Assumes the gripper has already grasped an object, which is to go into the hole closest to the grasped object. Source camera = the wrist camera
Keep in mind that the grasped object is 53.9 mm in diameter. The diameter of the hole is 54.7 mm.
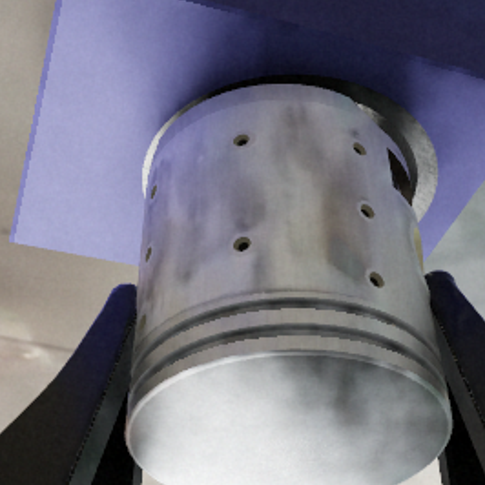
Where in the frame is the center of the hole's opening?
(290, 187)
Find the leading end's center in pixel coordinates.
(277, 182)
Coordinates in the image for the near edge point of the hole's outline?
(287, 91)
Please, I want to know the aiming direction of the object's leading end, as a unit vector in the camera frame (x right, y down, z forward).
[-0.03, -0.74, 0.68]
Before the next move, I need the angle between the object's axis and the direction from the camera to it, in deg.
47°
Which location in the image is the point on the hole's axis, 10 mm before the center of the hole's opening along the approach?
(291, 222)
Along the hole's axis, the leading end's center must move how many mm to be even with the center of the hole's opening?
4 mm
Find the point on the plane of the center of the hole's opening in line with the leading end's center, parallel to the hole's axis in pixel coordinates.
(277, 169)
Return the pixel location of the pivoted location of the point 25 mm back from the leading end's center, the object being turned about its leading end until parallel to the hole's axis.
(280, 279)
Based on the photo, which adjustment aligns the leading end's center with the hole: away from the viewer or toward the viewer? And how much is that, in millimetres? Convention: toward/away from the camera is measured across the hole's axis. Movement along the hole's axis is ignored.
away, 6 mm
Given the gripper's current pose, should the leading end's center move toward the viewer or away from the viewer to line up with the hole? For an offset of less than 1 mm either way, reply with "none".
away
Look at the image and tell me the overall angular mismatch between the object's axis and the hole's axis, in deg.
1°
